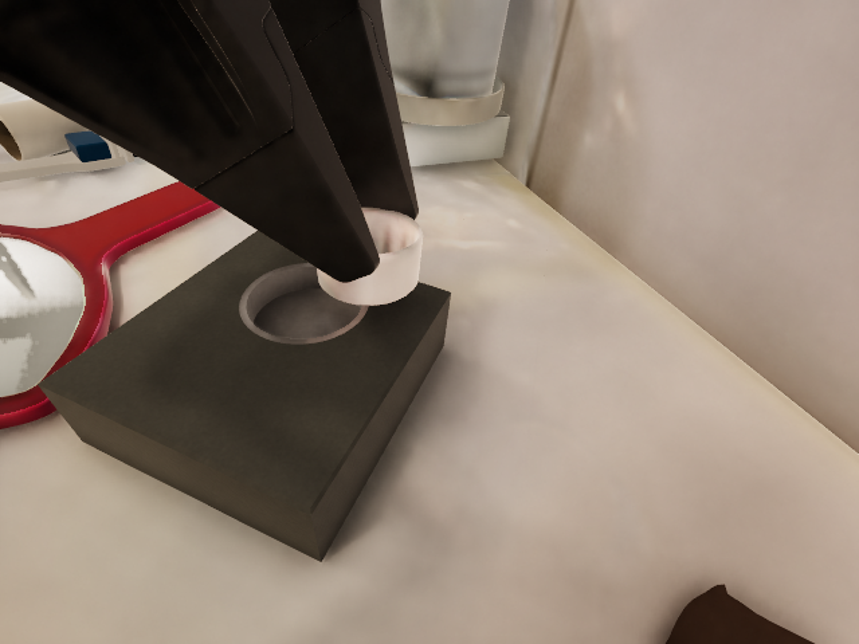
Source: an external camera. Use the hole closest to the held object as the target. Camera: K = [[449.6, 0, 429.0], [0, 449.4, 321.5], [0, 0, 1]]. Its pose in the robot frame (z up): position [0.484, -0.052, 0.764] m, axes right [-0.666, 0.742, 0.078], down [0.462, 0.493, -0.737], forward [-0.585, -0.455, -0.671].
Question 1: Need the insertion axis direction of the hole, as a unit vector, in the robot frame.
[0.00, 0.00, -1.00]
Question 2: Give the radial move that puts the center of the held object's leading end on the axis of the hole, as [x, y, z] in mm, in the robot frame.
[11.3, -14.7, 0.0]
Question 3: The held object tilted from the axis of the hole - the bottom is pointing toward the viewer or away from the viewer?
Toward
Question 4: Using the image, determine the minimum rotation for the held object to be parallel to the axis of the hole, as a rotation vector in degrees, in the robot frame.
[-4, 3, 0]
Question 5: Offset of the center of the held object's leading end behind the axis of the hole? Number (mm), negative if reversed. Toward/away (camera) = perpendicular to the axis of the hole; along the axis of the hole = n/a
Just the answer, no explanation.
-5.0
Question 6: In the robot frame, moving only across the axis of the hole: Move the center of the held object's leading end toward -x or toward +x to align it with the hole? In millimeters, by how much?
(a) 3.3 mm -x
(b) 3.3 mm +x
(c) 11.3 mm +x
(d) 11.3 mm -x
c
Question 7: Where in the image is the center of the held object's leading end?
[369, 278]
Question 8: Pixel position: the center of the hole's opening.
[306, 299]
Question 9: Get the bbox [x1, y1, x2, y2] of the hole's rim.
[246, 266, 362, 338]
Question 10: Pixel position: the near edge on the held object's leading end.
[374, 307]
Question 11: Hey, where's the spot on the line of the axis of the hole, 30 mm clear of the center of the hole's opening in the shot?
[293, 205]
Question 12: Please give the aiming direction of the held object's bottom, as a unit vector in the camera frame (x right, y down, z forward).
[-0.06, 0.80, 0.60]
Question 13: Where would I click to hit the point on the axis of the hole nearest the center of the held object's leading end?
[302, 271]
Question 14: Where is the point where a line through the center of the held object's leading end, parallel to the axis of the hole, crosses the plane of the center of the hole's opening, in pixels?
[369, 306]
